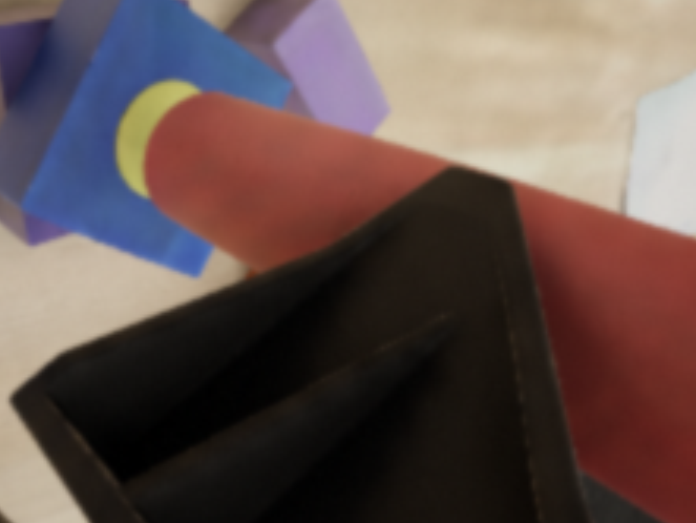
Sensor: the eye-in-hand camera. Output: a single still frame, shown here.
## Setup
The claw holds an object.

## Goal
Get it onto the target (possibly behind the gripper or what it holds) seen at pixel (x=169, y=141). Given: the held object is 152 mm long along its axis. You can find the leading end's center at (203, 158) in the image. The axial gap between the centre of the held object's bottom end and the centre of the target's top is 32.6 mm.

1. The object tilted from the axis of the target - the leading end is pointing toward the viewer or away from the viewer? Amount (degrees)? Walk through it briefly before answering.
If it were straight, the object would be seen about 39° from end-on
It's seen about 36° from end-on
Its back end leans 39 - 36 = 3° toward the viewer, so its leading end points away from the viewer
Answer: 3° away
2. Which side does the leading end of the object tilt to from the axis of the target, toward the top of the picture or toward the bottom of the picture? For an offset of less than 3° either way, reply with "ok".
ok
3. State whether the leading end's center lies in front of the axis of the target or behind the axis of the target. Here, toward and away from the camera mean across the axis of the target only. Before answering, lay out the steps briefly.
Leading end at (203, 158), target at (169, 141)
Gap along the axis ≈ 32.6 mm
Pushed straight on, it lands at (142, 133)
Its miss has a component of 28.3 px toward the viewer
Scale that way ≈ 2.62 px/mm
Offset = 28.3 / 2.62 = 10.8 mm
Answer: In front
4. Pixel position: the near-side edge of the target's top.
(121, 121)
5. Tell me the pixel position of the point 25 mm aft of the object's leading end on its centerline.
(258, 183)
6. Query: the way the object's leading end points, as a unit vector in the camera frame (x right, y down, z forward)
[-0.52, -0.29, 0.80]
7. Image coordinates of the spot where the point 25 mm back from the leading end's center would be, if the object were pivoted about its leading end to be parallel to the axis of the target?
(263, 182)
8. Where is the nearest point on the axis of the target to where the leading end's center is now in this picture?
(232, 166)
